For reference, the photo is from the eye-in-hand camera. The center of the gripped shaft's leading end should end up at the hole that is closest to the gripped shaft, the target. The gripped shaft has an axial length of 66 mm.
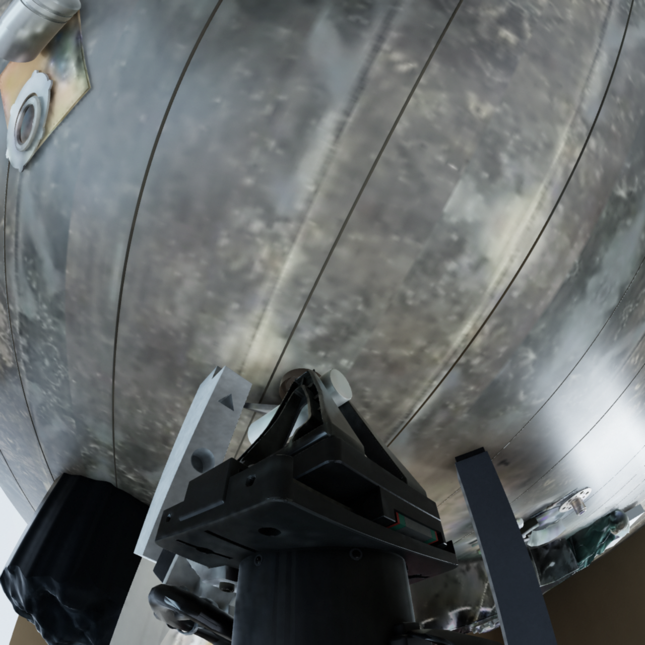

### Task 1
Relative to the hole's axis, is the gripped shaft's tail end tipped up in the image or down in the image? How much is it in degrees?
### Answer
Up, 9°
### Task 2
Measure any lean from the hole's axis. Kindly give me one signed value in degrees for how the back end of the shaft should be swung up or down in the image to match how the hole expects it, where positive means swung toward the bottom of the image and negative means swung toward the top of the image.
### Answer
+9°
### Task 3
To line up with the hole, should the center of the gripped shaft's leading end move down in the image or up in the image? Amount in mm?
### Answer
Up, 1.3 mm
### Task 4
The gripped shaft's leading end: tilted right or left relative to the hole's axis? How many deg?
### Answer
Left, 9°
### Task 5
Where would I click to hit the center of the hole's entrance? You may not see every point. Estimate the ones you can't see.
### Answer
(203, 460)
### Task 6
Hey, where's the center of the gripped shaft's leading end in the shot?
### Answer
(259, 436)
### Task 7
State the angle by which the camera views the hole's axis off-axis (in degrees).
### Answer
26°
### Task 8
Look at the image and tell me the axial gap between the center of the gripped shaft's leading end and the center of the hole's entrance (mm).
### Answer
78.9 mm
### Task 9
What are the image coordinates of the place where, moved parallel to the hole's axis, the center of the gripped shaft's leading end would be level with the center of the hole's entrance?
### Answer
(209, 464)
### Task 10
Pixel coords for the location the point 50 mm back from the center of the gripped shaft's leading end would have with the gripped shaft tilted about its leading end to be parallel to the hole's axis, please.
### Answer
(309, 407)
